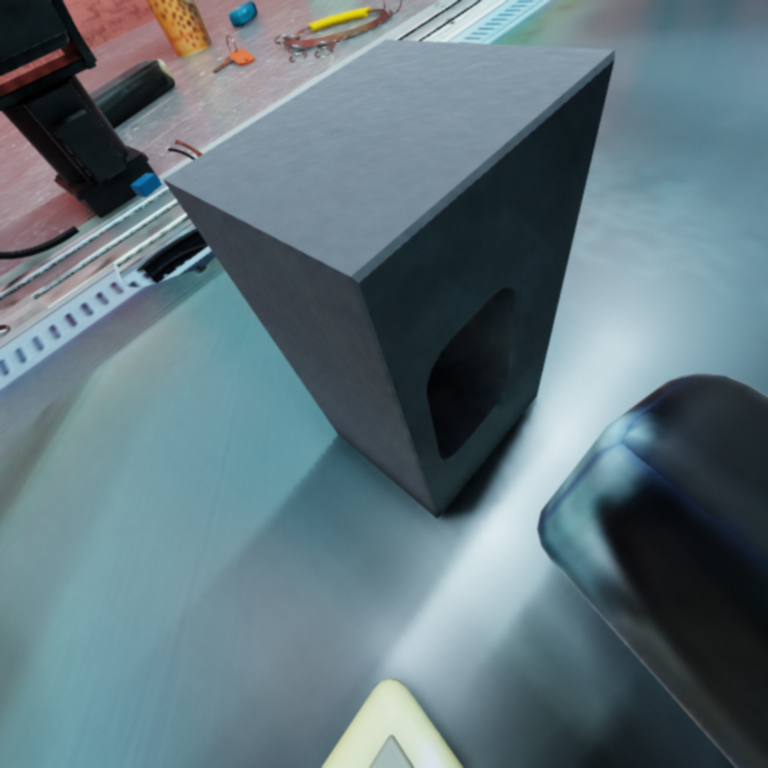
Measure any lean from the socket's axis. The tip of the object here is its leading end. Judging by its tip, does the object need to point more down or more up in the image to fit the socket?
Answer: down

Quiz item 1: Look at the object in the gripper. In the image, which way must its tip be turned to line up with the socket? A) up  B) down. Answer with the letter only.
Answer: B

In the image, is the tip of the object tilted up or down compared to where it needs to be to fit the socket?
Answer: up

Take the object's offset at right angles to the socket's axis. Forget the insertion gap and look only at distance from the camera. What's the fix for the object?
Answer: Move it away from the camera.

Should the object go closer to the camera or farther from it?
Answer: Farther

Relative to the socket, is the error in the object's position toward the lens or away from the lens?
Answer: Toward the lens

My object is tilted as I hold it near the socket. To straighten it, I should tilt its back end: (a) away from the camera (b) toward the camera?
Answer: a

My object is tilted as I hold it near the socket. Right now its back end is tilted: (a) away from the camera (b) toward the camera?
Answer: b

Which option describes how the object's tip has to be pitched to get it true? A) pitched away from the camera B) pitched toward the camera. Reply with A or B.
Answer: B
